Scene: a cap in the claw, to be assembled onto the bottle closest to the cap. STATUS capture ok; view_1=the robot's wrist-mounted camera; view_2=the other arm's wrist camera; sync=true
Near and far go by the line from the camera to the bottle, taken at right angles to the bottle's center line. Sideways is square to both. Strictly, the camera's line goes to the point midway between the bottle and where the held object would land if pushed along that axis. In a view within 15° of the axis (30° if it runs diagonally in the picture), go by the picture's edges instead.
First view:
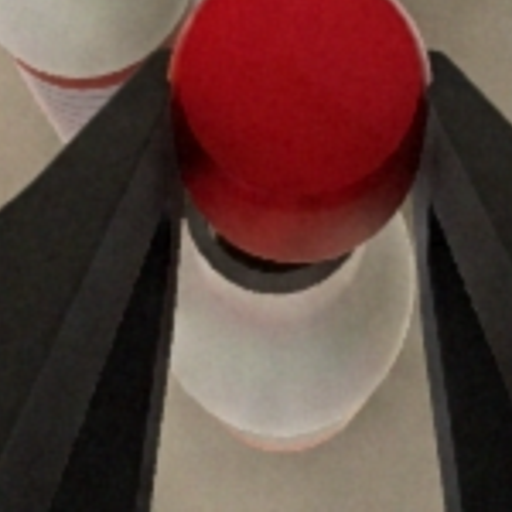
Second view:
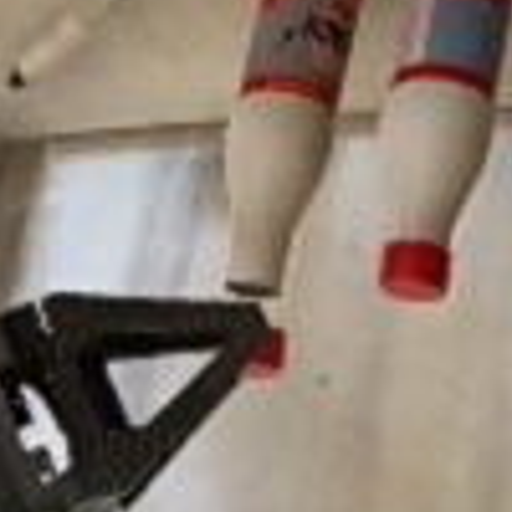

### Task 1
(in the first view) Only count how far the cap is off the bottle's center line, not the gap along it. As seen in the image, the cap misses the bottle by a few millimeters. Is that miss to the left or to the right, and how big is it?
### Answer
To the right, 2 mm
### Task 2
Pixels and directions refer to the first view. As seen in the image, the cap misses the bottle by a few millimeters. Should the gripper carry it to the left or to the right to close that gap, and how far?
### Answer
To the left, 2 mm
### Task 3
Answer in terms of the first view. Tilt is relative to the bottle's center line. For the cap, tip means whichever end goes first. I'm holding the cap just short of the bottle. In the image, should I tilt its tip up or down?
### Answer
Up
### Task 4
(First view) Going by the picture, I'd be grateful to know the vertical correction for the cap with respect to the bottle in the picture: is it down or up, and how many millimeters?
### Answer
Down, 2 mm
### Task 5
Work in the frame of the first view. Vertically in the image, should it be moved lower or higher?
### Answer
Lower
